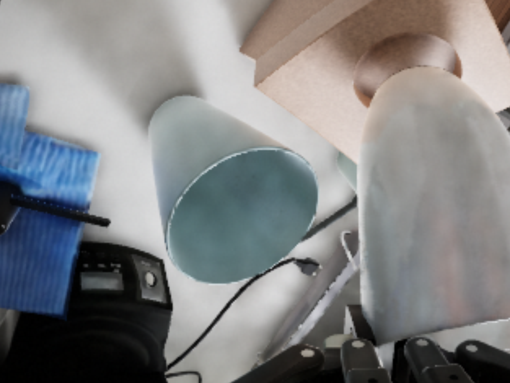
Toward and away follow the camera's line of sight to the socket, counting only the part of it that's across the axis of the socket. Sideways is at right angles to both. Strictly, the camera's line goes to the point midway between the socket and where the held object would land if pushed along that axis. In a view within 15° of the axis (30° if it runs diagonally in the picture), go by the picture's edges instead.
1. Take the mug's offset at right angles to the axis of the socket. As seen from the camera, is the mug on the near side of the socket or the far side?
far
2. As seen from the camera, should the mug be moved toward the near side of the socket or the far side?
near
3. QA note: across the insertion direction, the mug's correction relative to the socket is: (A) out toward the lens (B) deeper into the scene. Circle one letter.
A
